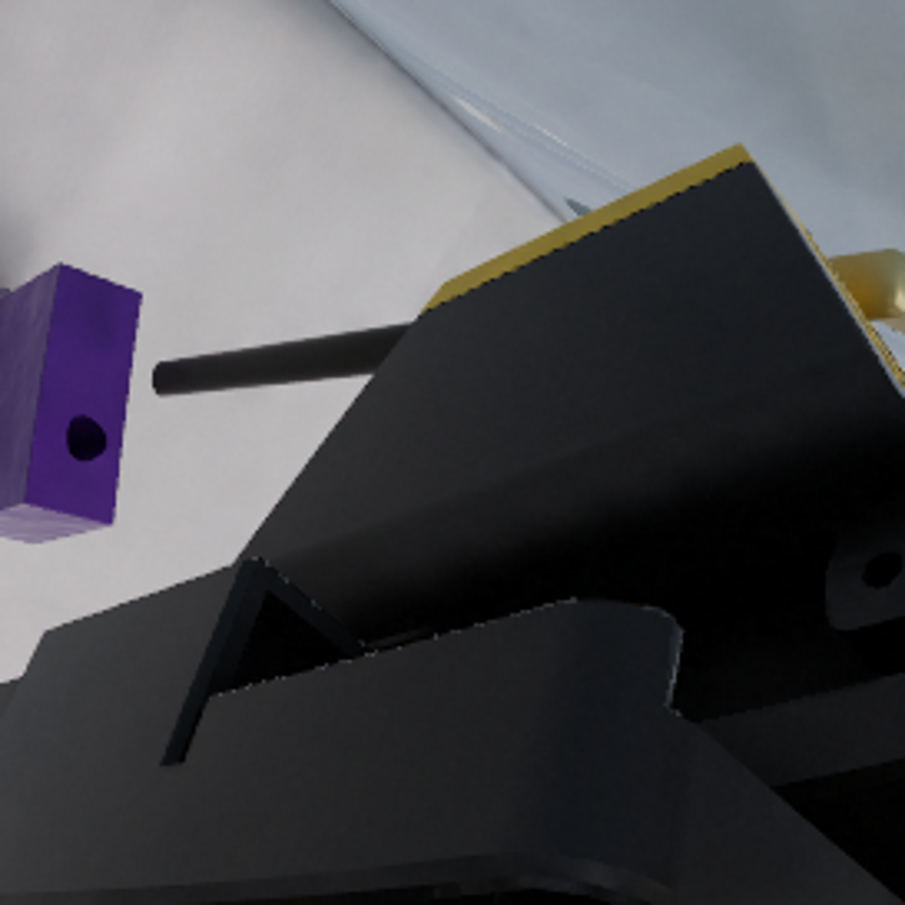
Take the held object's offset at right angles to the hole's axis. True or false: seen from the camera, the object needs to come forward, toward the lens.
True
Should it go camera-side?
Yes.
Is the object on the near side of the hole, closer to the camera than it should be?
No
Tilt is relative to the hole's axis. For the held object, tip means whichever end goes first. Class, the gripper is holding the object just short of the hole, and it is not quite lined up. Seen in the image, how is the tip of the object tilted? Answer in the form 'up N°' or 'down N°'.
up 6°
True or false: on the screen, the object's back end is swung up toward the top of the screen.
False
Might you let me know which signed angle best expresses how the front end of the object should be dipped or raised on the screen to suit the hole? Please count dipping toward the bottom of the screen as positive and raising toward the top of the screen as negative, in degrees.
+6°
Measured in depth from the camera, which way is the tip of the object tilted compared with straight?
Away from the camera
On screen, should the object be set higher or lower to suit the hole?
lower
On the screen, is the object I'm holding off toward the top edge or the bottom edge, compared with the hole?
top
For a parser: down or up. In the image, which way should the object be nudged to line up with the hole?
down
